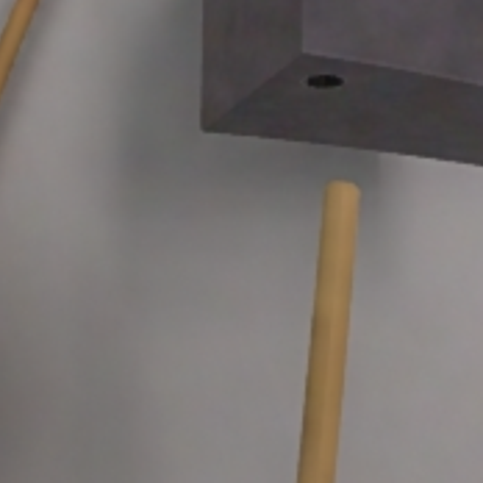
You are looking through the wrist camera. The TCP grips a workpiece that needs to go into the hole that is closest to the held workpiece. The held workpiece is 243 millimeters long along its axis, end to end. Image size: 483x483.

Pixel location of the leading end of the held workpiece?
(342, 182)
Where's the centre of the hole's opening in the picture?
(324, 81)
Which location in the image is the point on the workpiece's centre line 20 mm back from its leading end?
(330, 328)
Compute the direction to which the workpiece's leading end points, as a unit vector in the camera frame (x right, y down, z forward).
[0.08, -0.97, -0.24]
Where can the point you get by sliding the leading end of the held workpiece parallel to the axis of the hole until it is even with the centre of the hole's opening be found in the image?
(340, 65)
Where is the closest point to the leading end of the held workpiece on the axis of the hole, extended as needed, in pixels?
(325, 192)
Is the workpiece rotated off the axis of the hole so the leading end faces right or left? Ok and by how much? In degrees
5° right
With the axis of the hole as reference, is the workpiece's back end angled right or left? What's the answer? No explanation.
Left
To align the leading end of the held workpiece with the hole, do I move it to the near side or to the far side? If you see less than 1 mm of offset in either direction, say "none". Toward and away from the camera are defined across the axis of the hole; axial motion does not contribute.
Far side
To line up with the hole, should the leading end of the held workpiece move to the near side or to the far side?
Far side
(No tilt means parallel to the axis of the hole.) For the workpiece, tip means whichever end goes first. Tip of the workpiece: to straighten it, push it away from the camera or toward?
Away
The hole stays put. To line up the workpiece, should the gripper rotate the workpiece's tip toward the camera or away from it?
Rotate the tip 11° away from the camera.
